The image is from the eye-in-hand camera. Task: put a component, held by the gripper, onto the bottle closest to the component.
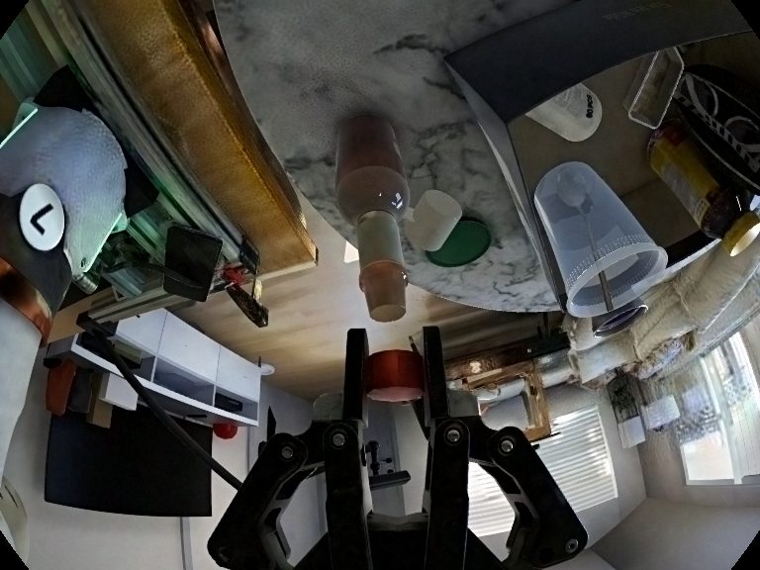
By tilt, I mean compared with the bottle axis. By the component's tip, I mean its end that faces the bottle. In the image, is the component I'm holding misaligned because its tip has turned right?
Yes
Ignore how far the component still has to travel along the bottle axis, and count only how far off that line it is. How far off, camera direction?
11 mm too close to the camera.
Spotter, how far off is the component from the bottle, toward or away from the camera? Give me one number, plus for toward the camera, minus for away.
+11 mm
